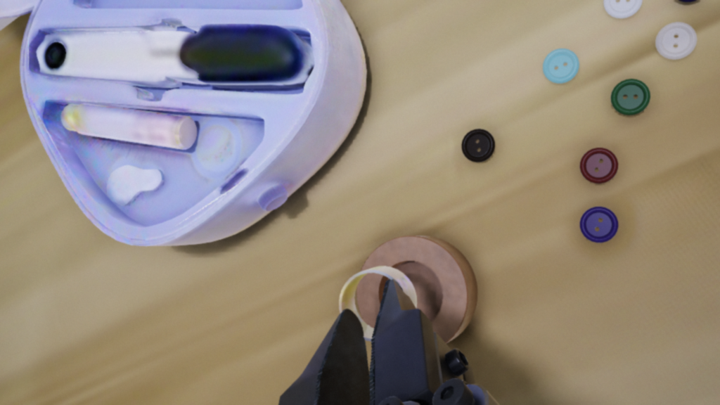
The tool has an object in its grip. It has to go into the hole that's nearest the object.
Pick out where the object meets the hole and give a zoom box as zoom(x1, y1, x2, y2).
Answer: zoom(330, 230, 480, 380)
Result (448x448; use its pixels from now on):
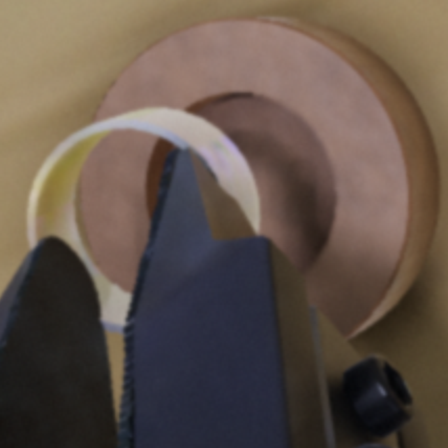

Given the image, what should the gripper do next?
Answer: Tilt the object's back end 4° up in the image and 3° away from the camera, pivoting on its leading end. Move the object 0.17 cm away from the camera. Then slide it straight in.

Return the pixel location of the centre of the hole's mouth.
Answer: x=238, y=192

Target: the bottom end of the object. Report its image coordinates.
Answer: x=161, y=209

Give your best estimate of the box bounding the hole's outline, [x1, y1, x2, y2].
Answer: [145, 92, 335, 294]

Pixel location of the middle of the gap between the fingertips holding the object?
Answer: x=132, y=204

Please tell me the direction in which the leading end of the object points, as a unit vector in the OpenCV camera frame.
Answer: [0.32, 0.00, 0.95]

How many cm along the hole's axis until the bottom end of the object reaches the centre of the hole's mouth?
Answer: 2.89 cm

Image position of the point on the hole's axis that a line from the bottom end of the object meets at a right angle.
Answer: x=146, y=217

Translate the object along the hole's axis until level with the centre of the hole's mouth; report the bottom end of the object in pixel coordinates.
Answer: x=252, y=186

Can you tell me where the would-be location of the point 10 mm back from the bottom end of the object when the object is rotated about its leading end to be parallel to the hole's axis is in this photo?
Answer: x=123, y=219

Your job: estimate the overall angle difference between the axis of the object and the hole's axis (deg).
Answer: 5°
